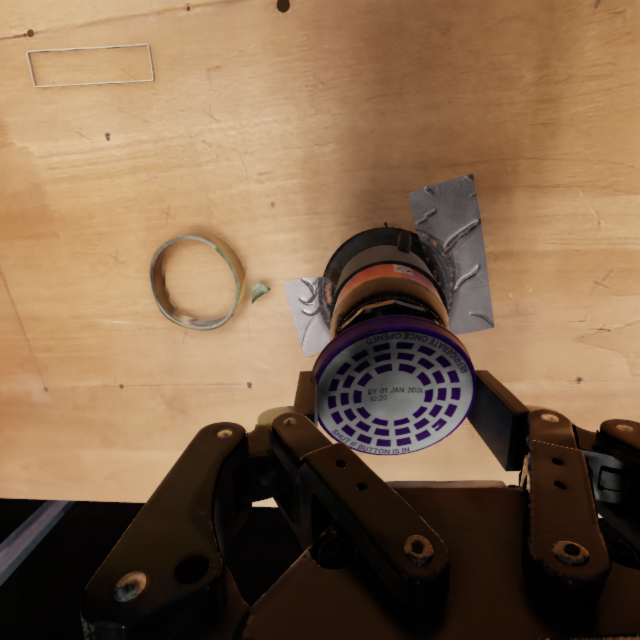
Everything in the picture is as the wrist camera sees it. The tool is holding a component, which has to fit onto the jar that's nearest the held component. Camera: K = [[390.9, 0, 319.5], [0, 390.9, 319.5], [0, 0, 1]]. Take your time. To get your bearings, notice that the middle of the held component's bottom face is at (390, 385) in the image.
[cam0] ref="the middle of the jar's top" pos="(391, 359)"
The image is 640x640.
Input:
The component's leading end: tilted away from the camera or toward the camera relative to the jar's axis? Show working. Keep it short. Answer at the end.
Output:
Leading end at (390, 385)
10 mm back along its center line: (394, 401)
If it were straight, that would be at (391, 397)
The difference has a component of 4.2 px away from the camera
At about 2.23 px/mm, that's 4.2 / 2.23 = 1.9 mm
Its tail end leans asin(1.9 / 10) = 11° that way, so its leading end points toward the camera
=> toward

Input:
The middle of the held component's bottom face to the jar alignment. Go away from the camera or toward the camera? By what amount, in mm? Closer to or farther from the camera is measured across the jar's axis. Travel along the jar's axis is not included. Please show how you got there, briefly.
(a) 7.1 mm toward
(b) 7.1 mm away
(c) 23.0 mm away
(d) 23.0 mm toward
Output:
Leading end at (390, 385), jar at (391, 359)
Gap along the axis ≈ 40.7 mm
Pushed straight on, it lands at (387, 346)
Its miss has a component of 12.6 px toward the camera
Scale that way ≈ 1.77 px/mm
Offset = 12.6 / 1.77 = 7.1 mm
=> b

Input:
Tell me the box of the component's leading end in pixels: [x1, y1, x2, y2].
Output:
[310, 314, 472, 442]

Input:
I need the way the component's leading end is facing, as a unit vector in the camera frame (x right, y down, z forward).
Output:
[0.00, -0.49, 0.87]

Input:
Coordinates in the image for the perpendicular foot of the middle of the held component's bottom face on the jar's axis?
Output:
(395, 399)

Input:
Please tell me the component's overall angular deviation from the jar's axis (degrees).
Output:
12 deg
